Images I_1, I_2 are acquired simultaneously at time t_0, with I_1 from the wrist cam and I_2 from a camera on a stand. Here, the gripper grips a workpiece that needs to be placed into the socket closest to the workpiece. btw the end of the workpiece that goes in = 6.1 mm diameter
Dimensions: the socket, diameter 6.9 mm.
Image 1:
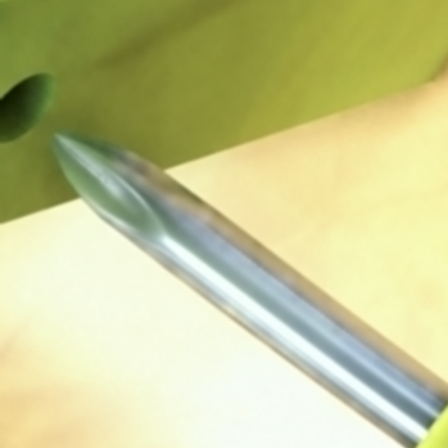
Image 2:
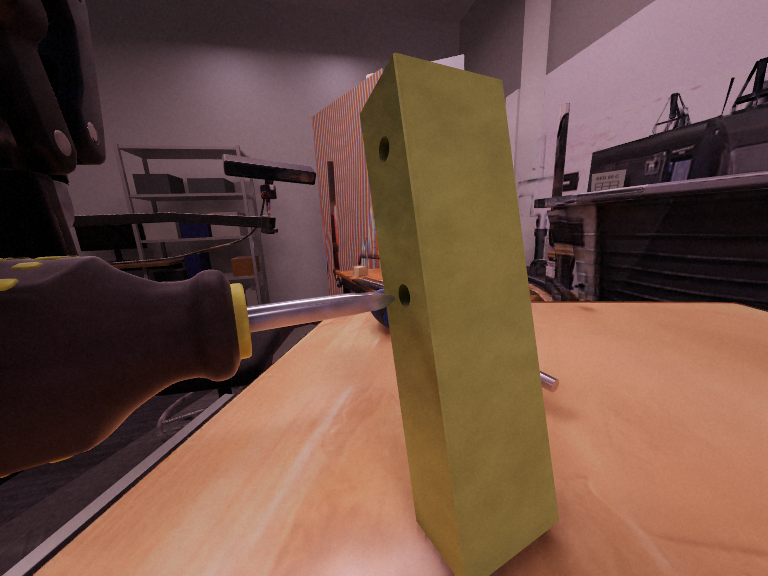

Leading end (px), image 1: (57, 137)
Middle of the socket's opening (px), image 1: (22, 108)
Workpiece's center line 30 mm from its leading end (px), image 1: (361, 367)
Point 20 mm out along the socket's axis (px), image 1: (222, 273)
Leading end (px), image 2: (393, 298)
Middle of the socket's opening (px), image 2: (404, 295)
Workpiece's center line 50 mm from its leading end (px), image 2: (186, 328)
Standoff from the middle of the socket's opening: 3.4 mm
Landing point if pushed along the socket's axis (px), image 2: (403, 296)
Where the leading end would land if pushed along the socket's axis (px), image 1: (23, 109)

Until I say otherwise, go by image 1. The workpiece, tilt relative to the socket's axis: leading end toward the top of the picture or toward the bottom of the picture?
Down

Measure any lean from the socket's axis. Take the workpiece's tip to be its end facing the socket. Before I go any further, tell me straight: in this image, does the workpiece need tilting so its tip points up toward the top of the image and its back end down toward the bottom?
Yes

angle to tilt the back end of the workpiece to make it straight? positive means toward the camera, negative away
-3°

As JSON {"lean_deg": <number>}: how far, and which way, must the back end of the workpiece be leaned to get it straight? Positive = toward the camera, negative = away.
{"lean_deg": -3}

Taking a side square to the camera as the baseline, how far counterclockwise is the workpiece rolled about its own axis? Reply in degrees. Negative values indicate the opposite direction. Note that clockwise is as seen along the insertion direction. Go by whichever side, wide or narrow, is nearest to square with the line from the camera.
+26

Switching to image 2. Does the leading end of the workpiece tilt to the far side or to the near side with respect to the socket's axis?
Far side

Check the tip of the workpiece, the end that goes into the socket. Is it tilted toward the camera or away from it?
Away from it
